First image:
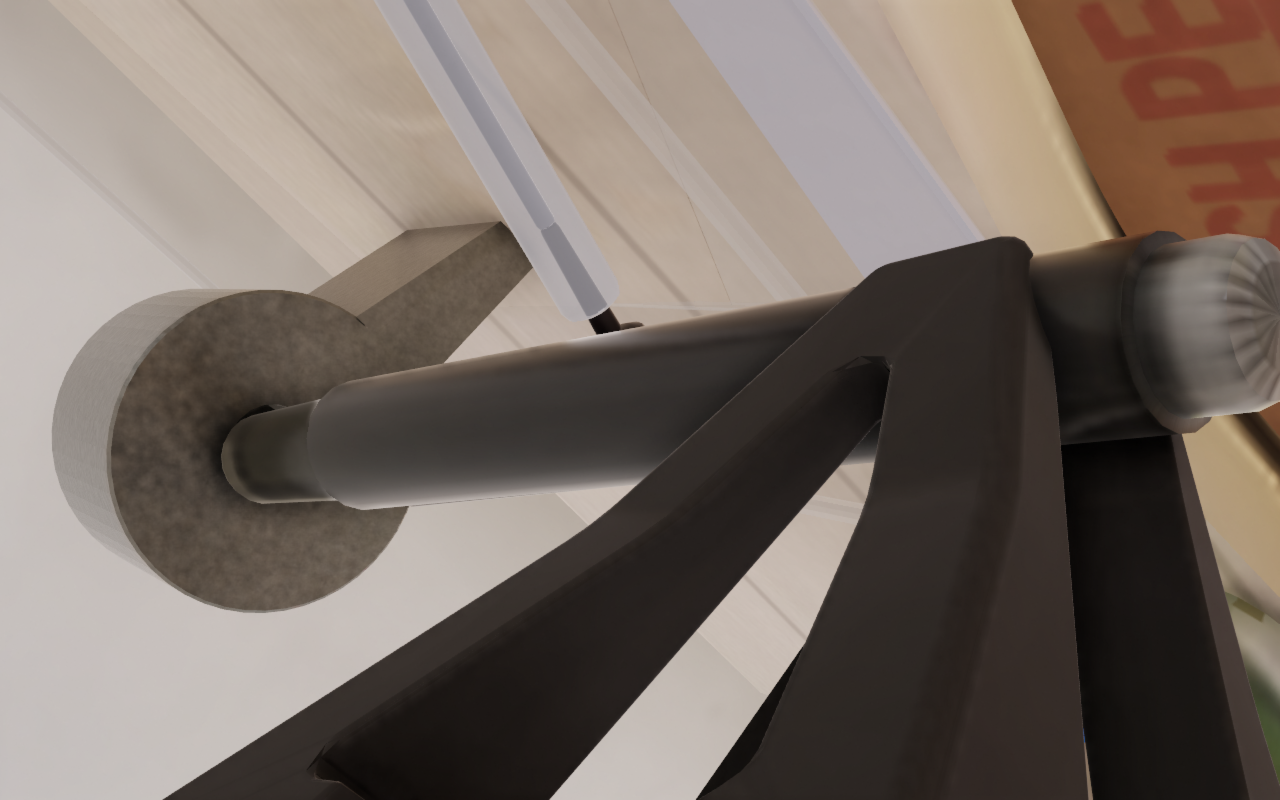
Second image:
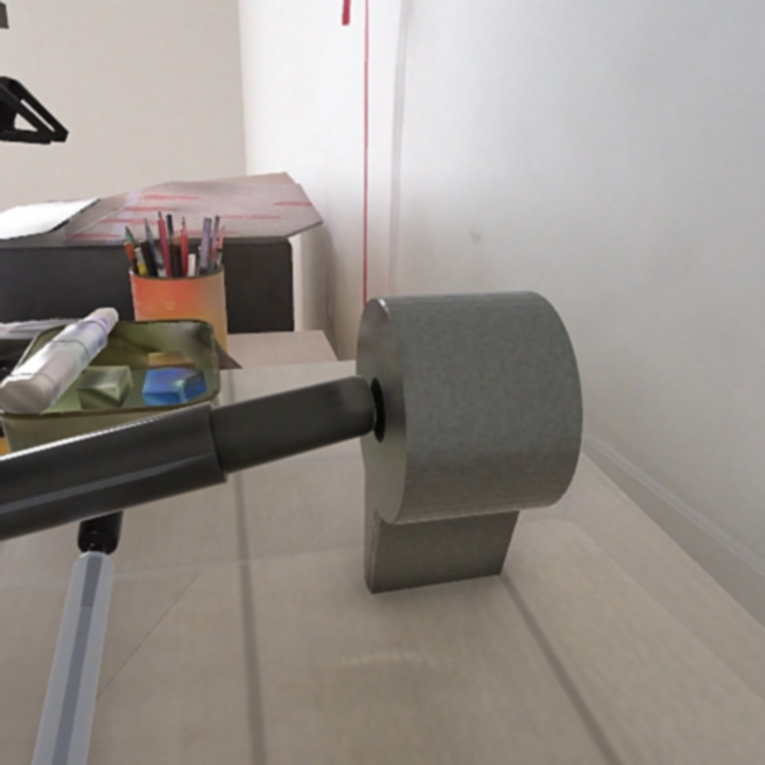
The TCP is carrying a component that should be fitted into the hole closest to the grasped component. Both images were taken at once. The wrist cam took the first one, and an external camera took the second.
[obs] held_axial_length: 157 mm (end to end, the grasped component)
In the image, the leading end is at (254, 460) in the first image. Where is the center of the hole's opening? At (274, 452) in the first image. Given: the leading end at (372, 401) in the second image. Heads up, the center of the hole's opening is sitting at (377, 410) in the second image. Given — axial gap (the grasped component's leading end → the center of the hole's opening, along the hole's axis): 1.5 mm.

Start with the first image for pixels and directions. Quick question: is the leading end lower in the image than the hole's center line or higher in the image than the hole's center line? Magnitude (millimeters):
lower, 1.9 mm

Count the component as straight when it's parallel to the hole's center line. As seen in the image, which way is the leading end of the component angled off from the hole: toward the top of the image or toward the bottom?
bottom

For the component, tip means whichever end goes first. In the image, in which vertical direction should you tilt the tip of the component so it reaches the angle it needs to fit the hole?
Up

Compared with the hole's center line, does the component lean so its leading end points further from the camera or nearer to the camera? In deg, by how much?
nearer, 4 degrees

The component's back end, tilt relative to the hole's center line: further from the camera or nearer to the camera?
further

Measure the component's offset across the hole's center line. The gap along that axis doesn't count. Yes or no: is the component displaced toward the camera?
Yes

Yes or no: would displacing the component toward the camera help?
No
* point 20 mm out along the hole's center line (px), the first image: (324, 466)
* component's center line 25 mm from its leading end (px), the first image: (338, 449)
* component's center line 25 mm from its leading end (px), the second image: (253, 432)
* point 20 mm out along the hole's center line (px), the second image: (282, 417)
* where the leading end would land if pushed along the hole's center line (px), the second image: (379, 400)
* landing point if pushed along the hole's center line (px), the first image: (251, 459)

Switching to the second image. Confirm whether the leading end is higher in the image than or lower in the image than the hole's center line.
higher

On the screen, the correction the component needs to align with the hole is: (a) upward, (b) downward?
(b) downward

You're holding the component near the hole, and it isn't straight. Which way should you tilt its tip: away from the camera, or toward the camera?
away

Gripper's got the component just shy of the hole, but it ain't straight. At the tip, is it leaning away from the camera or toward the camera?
Toward
